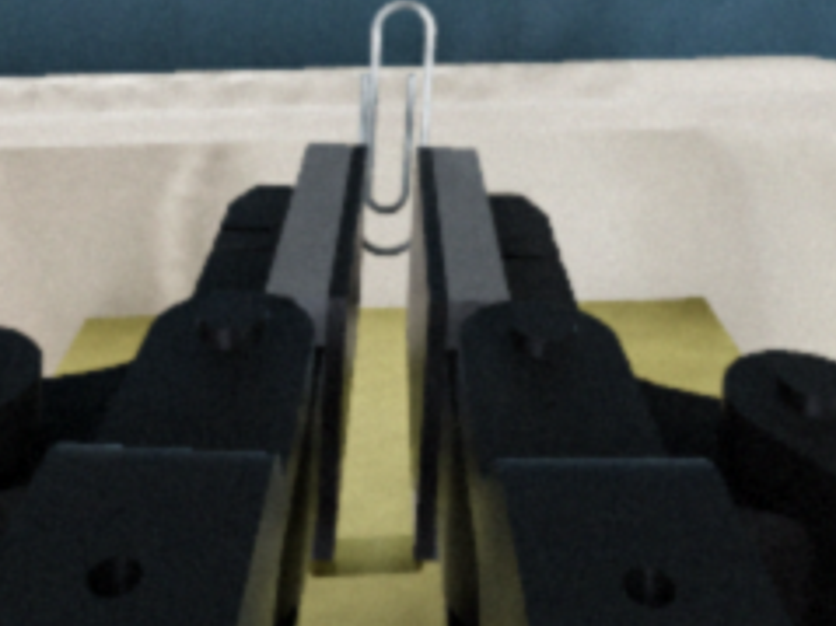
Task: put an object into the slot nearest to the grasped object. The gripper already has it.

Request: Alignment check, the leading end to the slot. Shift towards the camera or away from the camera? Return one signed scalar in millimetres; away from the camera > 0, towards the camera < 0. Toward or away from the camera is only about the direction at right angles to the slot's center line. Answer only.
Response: 0.5
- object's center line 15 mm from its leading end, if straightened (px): [385, 124]
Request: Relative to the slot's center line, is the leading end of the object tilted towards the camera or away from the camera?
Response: away
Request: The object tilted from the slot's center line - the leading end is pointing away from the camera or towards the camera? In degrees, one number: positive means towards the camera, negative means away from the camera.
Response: -7
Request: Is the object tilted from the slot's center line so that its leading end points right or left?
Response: left
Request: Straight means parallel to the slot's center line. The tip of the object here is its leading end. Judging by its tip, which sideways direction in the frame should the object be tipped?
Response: Right
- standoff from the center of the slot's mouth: 34.5 mm
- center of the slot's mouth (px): [365, 555]
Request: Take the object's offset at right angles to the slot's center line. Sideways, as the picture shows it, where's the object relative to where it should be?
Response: Too far right
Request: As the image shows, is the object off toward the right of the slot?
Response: Yes
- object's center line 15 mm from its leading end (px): [394, 129]
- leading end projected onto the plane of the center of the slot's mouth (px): [388, 557]
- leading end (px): [386, 255]
